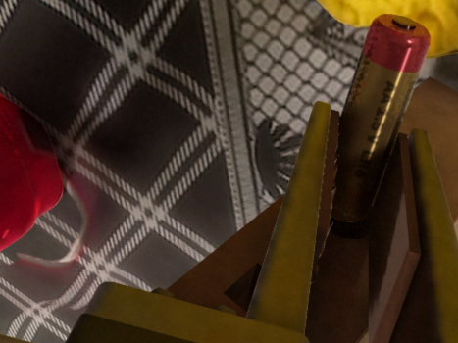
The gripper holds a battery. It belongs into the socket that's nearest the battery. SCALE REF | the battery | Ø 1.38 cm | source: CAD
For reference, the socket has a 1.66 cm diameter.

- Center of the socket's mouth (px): (345, 213)
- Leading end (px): (341, 206)
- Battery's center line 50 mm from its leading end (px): (404, 20)
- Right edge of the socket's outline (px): (376, 225)
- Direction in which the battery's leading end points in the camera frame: [-0.26, 0.88, 0.40]
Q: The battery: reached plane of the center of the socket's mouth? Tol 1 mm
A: No
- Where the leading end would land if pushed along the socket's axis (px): (336, 218)
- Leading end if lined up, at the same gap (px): (349, 201)
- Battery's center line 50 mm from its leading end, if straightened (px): (401, 34)
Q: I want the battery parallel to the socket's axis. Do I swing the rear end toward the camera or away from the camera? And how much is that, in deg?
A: Toward, 9 degrees
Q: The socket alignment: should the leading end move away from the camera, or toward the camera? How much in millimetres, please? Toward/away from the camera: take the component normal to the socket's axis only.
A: Away, 2.8 mm
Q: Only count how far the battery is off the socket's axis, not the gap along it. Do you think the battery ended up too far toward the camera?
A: Yes
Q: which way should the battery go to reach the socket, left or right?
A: right
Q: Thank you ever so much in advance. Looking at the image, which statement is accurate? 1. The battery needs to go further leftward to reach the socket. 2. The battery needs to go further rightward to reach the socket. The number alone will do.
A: 2
